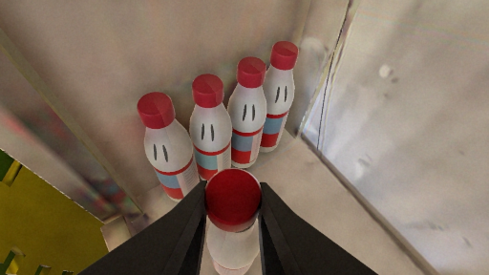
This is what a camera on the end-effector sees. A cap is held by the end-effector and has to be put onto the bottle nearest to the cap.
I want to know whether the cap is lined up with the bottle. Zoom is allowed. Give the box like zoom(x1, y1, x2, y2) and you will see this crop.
zoom(170, 155, 290, 275)
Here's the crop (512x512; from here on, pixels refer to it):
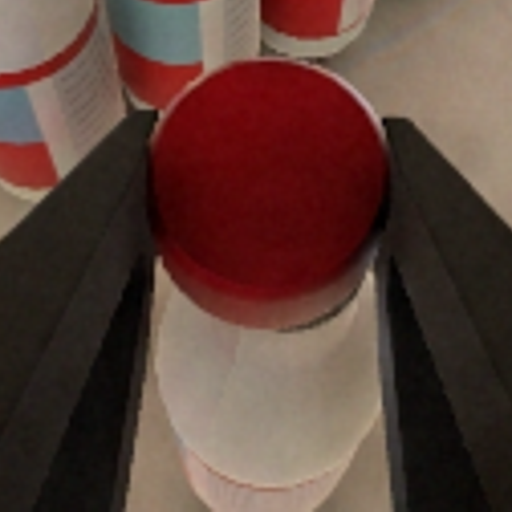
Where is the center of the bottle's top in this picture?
(288, 247)
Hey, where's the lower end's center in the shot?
(268, 207)
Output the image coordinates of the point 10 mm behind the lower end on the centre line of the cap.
(268, 181)
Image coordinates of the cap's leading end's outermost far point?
(280, 97)
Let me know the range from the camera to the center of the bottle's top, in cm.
14.2 cm
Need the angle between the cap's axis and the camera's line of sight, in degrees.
14.7°
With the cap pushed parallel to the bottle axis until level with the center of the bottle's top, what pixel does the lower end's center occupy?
(263, 275)
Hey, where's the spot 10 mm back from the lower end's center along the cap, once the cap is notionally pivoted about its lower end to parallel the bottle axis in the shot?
(270, 172)
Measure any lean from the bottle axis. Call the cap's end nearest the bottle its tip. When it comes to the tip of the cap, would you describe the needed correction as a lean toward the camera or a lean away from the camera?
Toward
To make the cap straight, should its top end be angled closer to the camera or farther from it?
It should be angled farther from the camera.
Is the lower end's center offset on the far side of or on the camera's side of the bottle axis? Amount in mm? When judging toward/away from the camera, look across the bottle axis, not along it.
camera's side, 4 mm
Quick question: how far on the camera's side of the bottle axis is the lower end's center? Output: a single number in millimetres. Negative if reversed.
+4
